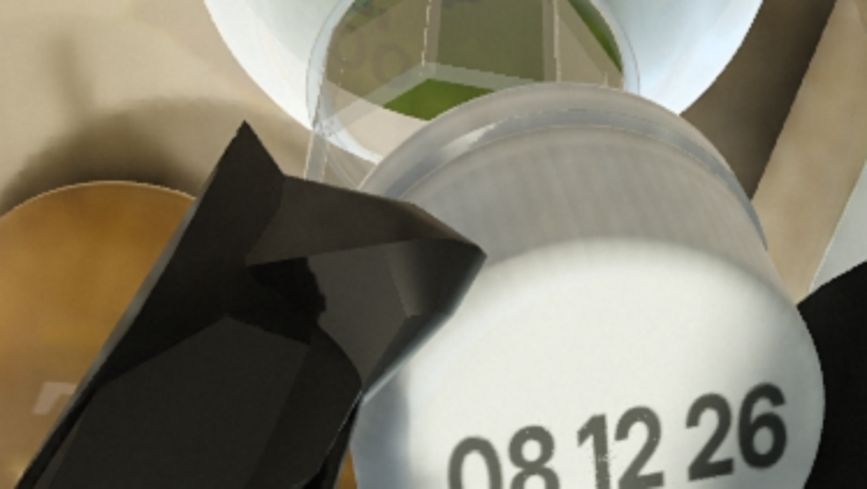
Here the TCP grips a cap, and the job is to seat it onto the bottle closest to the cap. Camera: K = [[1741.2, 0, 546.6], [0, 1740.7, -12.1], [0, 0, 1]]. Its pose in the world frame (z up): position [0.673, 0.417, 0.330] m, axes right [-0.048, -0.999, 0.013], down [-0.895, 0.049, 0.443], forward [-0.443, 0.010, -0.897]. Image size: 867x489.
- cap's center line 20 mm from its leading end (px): (599, 445)
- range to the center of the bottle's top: 13.6 cm
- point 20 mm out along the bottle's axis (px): (453, 376)
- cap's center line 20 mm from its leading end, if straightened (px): (542, 461)

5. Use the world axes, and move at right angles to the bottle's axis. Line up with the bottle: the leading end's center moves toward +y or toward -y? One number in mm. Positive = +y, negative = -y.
5.9
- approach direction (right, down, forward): [-0.01, -0.44, 0.90]

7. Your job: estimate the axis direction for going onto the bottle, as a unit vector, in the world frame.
[0.00, 0.00, -1.00]

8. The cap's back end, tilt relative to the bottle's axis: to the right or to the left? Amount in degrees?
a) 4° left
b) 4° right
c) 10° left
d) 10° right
d

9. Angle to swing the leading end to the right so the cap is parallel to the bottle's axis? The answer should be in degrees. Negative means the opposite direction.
10

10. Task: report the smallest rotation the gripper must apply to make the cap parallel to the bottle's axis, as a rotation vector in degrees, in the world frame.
[-10, -2, 0]

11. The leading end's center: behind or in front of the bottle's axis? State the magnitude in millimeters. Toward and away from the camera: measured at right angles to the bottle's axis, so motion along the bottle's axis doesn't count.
in front, 0.3 mm
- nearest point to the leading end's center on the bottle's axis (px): (458, 275)
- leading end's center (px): (539, 273)

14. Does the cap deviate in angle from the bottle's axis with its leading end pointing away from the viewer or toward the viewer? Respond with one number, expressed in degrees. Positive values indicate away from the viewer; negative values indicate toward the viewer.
3

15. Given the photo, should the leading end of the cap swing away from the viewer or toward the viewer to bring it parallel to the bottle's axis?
toward
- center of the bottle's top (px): (462, 210)
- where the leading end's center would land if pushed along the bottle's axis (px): (538, 209)
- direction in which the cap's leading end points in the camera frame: [-0.19, -0.39, 0.90]
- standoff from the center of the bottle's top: 8.5 mm
